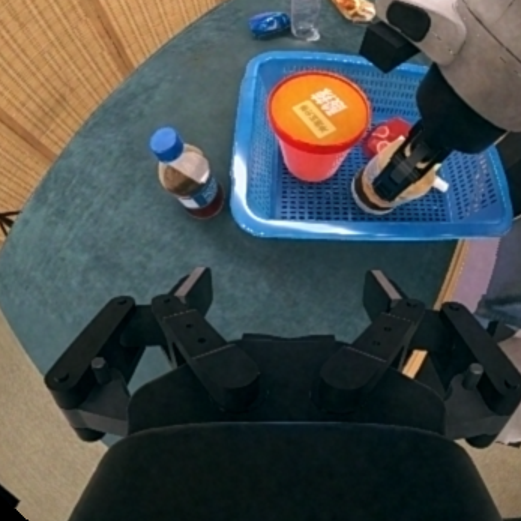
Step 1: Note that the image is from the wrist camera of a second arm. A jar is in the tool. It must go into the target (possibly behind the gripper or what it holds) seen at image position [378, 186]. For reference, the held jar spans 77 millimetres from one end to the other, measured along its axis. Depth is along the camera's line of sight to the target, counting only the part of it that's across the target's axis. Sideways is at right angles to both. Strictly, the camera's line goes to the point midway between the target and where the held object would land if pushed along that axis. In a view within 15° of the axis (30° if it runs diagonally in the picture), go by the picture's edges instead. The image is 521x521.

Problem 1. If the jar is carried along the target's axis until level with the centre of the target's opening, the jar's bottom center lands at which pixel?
[380, 188]

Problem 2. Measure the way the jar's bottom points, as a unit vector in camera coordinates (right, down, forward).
[-0.11, 0.18, 0.98]

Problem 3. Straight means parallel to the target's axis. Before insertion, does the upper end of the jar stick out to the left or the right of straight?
right

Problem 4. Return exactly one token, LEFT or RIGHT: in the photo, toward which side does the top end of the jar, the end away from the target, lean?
RIGHT

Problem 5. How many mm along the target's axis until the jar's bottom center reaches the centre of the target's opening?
Can't tell exactly at this size: about 0 to 31 mm. A closer look would settle it.

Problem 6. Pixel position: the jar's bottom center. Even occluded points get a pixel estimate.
[383, 183]

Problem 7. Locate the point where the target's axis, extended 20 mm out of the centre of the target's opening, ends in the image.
[382, 180]
